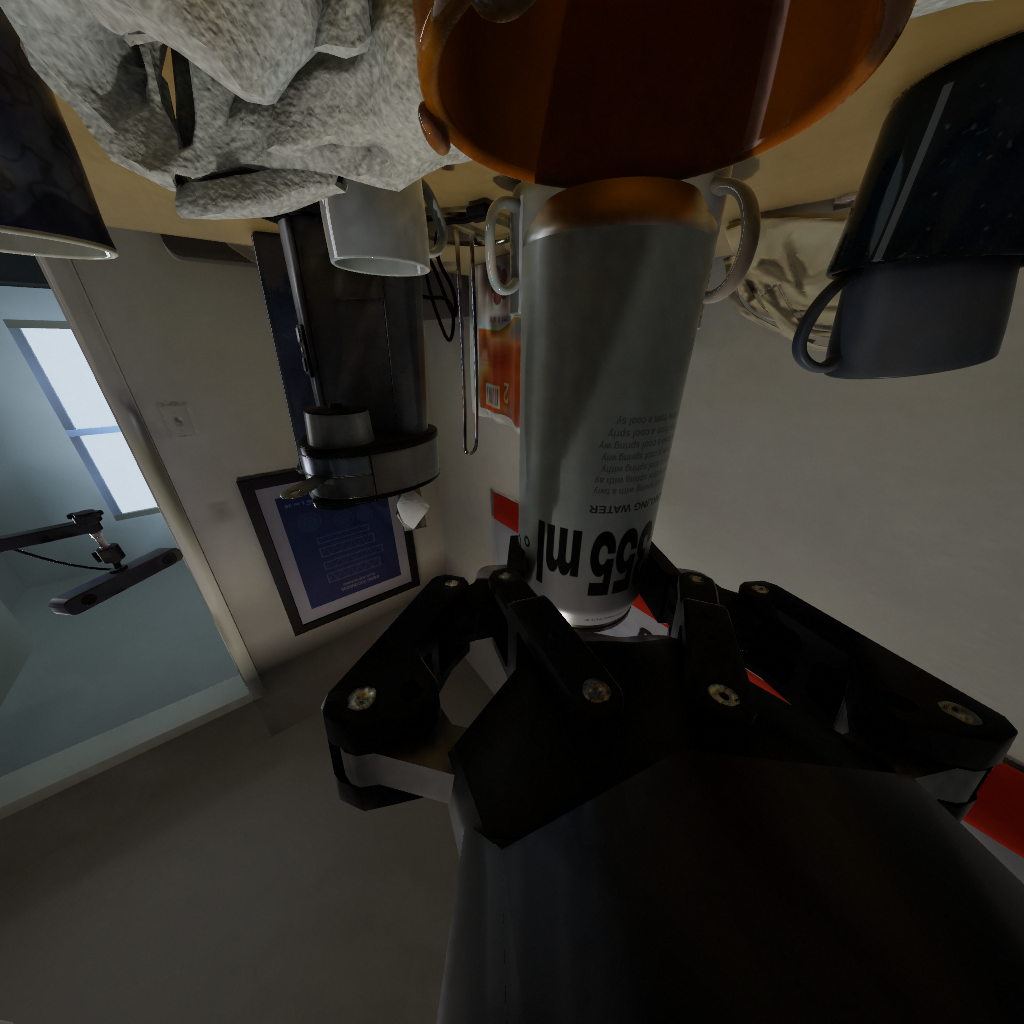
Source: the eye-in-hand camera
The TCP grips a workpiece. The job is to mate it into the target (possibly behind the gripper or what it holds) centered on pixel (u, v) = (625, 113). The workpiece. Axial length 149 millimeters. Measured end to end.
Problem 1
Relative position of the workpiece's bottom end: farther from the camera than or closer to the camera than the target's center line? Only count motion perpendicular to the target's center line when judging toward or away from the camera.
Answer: farther
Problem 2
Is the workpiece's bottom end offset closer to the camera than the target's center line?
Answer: no
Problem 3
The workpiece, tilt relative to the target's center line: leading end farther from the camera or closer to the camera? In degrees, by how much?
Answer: 1° closer
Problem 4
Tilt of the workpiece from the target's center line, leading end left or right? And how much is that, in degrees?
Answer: 1° left
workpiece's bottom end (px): (617, 205)
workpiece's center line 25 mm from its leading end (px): (607, 301)
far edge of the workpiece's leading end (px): (615, 227)
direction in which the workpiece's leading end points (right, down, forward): [0.00, -0.89, -0.45]
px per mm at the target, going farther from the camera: 2.7
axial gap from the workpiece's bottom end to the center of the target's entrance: 6.8 mm
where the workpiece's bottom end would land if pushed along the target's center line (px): (621, 175)
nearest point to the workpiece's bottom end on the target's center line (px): (620, 156)
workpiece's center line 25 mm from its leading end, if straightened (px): (606, 301)
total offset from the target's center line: 31.4 mm
